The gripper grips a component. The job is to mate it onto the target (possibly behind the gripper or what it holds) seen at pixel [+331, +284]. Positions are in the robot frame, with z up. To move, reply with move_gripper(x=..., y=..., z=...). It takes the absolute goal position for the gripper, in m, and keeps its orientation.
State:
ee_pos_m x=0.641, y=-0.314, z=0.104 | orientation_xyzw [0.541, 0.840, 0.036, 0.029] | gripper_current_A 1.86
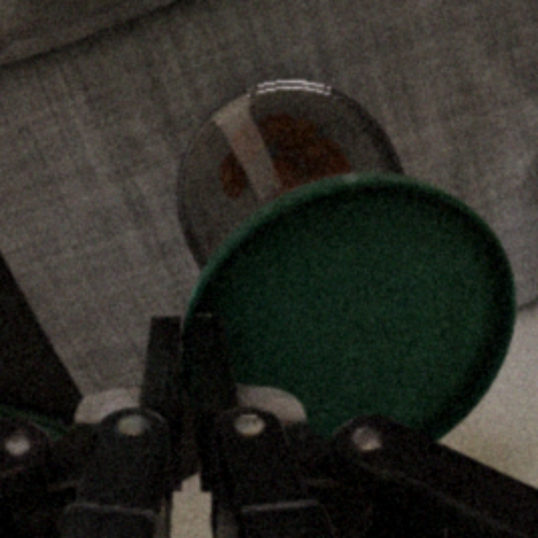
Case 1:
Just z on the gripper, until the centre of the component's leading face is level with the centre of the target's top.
move_gripper(x=0.641, y=-0.314, z=0.078)
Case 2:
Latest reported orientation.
[0.541, 0.840, 0.036, 0.029]
